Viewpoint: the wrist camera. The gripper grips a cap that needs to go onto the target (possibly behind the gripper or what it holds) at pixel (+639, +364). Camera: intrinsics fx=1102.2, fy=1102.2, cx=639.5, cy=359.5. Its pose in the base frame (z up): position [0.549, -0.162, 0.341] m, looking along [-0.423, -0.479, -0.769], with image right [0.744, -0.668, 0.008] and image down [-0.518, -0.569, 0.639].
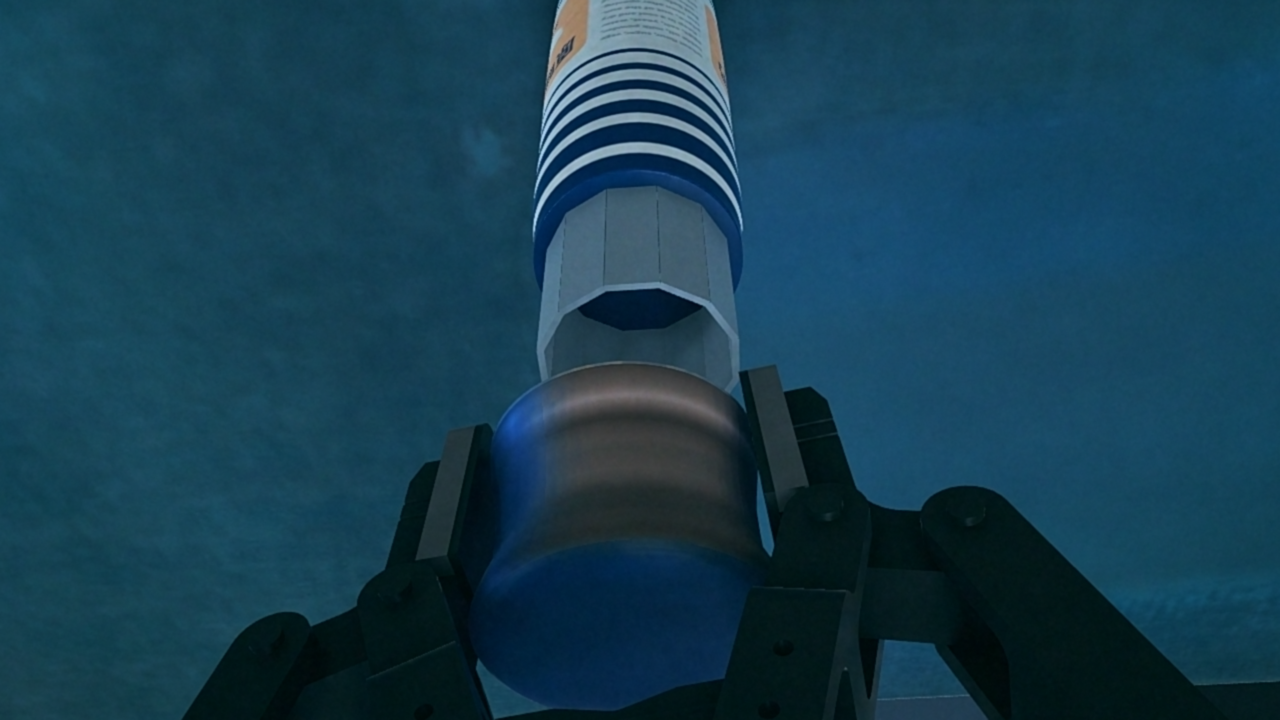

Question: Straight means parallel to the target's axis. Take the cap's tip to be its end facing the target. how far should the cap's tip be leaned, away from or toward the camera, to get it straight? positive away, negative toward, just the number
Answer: +4°
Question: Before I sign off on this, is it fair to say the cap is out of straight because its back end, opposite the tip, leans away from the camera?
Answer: Yes
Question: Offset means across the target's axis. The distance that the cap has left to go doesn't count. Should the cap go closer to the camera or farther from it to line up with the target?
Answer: Farther
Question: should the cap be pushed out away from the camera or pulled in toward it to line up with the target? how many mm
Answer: pushed out away from the camera, 1.9 mm
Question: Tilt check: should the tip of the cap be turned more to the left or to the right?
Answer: right
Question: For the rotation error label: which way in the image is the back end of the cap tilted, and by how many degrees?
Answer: Right, 2°
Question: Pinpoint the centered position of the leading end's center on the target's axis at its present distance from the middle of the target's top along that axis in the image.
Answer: (640, 464)
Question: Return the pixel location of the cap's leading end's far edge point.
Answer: (624, 538)
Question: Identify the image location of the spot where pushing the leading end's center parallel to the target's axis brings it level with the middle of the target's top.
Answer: (624, 357)
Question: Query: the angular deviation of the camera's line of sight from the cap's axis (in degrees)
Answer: 49°
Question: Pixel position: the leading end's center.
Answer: (623, 456)
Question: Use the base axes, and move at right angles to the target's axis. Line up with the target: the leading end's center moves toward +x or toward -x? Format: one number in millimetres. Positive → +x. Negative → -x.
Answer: +0.9
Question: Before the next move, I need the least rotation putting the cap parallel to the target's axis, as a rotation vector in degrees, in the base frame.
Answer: [-4, 1, 0]
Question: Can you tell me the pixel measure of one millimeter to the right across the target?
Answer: 5.1
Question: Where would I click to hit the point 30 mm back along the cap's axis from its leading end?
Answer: (630, 600)
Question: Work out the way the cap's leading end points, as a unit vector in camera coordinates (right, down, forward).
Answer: [-0.04, -0.69, 0.72]
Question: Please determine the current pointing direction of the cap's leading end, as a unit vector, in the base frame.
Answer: [0.02, 0.07, -1.00]
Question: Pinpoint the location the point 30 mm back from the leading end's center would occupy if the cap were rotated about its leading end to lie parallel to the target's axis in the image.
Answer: (623, 592)
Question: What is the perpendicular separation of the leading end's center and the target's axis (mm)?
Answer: 3.5 mm
